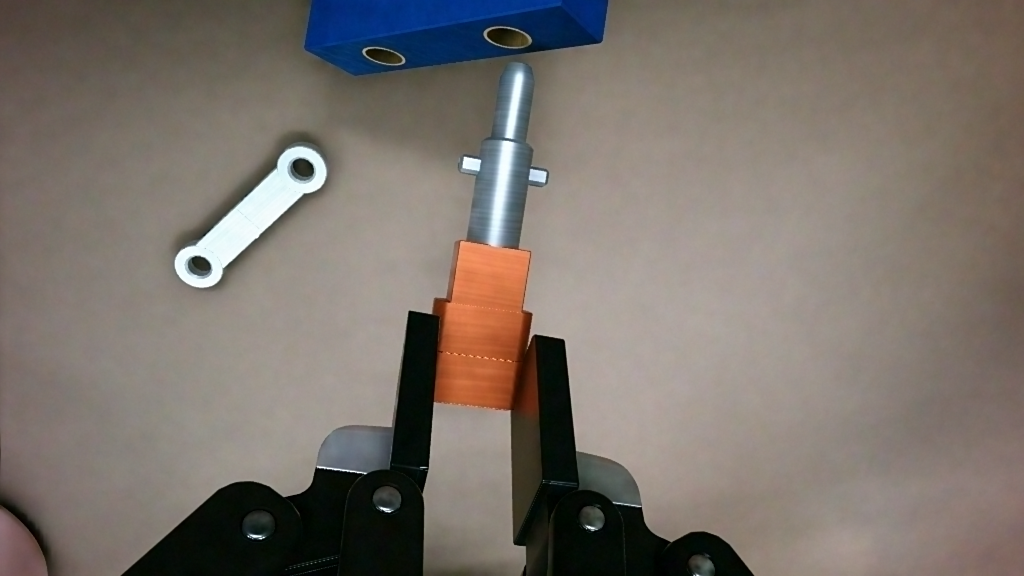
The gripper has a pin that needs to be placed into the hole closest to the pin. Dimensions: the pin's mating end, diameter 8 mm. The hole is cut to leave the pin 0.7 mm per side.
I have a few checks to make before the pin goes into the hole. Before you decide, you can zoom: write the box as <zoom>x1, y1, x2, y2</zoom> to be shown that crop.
<zoom>450, 0, 650, 200</zoom>
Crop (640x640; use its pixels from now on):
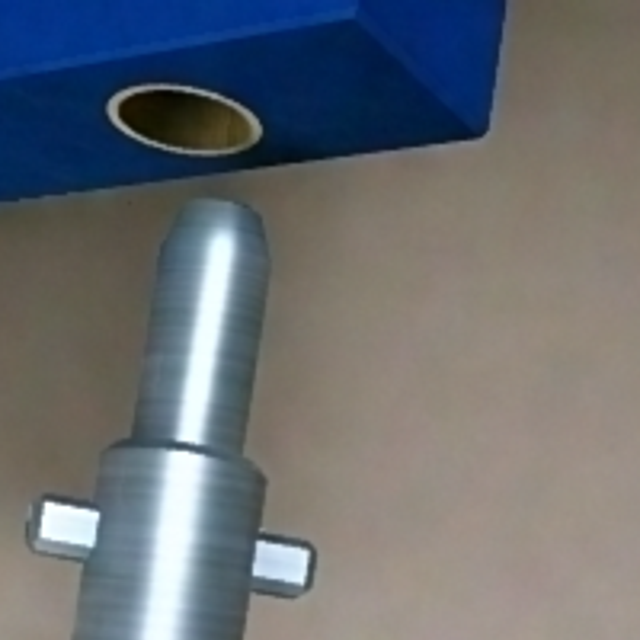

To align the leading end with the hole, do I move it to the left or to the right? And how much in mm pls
Left, 3.6 mm

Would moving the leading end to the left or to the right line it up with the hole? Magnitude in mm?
Left, 3.6 mm

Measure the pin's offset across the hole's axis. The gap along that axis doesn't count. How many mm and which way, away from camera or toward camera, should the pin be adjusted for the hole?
1.2 mm toward the camera.

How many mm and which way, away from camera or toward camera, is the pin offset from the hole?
1.2 mm away from the camera.

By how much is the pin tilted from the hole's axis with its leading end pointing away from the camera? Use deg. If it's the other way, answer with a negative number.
-5

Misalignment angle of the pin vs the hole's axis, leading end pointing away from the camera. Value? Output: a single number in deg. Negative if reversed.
-5
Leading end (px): [223, 209]
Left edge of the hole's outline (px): [117, 109]
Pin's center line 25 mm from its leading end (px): [169, 562]
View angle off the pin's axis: 74 degrees
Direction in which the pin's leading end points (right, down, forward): [0.15, -0.99, -0.02]
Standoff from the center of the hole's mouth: 5.3 mm
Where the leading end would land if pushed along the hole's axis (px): [233, 136]
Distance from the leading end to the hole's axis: 3.8 mm
